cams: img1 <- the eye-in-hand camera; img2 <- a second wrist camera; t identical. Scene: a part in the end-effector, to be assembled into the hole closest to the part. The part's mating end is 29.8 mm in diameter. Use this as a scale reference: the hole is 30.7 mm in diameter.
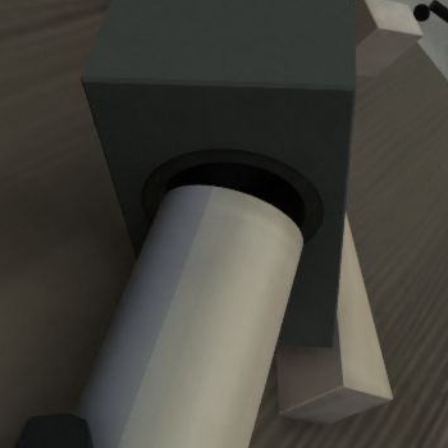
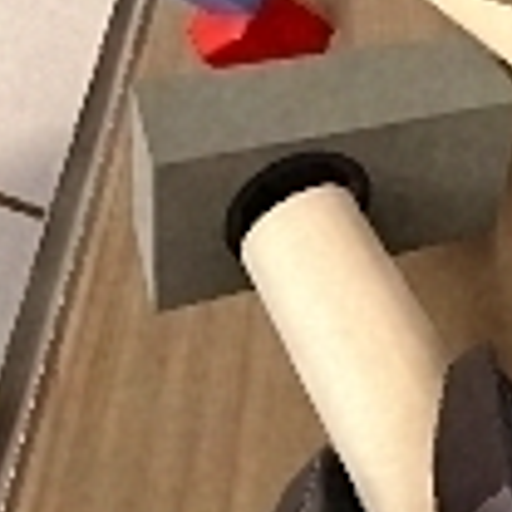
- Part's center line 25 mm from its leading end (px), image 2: (347, 316)
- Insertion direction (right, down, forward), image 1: [0.05, -0.73, 0.69]

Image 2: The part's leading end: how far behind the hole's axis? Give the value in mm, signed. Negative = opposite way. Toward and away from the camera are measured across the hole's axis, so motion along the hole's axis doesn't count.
-1.7
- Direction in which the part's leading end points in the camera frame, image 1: [0.25, -0.81, 0.53]

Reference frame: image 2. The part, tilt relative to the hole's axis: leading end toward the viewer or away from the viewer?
Toward

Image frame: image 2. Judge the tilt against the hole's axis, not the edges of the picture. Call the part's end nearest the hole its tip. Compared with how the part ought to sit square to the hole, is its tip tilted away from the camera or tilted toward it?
Toward it
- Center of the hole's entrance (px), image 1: (232, 210)
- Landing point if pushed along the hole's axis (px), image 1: (235, 203)
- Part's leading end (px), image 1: (233, 221)
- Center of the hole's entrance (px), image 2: (300, 212)

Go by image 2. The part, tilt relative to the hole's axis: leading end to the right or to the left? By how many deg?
5.1° left

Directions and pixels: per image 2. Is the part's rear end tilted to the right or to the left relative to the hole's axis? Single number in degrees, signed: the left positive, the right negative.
-5.1
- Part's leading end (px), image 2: (297, 225)
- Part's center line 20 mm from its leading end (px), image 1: (201, 315)
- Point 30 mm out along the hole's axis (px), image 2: (343, 309)
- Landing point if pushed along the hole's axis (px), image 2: (291, 211)
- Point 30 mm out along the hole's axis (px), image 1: (213, 344)

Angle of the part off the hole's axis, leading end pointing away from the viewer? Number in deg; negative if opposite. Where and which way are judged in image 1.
-11.8
